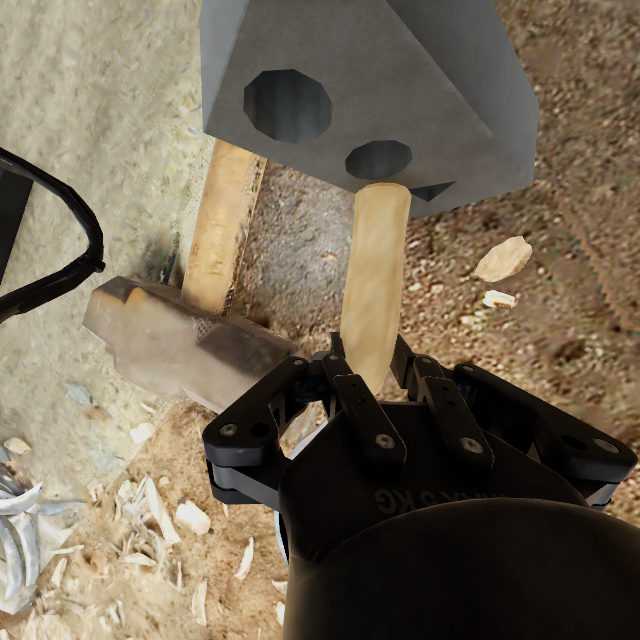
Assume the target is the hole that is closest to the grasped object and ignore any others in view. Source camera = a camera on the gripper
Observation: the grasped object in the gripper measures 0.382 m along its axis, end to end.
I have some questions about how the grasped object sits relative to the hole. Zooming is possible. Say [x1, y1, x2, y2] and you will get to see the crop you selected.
[200, 90, 550, 440]
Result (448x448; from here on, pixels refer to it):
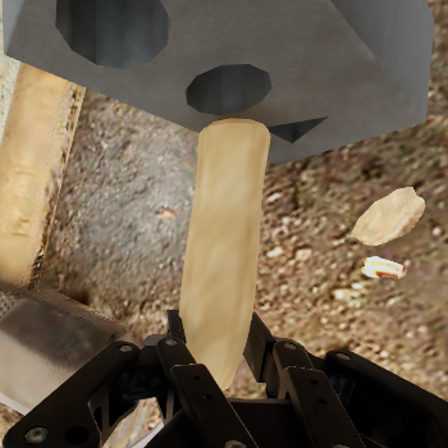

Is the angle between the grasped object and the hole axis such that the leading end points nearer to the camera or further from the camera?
nearer

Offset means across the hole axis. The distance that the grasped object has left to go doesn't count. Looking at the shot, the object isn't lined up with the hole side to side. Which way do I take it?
Left

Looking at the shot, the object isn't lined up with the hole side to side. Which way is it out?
Right

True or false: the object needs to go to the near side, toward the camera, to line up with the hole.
True
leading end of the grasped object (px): (234, 130)
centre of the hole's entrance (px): (227, 93)
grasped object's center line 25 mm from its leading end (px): (228, 186)
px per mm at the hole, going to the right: 2.5
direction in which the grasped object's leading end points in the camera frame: [0.07, -0.98, -0.18]
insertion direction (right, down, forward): [0.01, -1.00, -0.08]
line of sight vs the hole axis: 61°
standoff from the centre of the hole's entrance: 7.6 mm
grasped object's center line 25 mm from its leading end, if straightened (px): (232, 185)
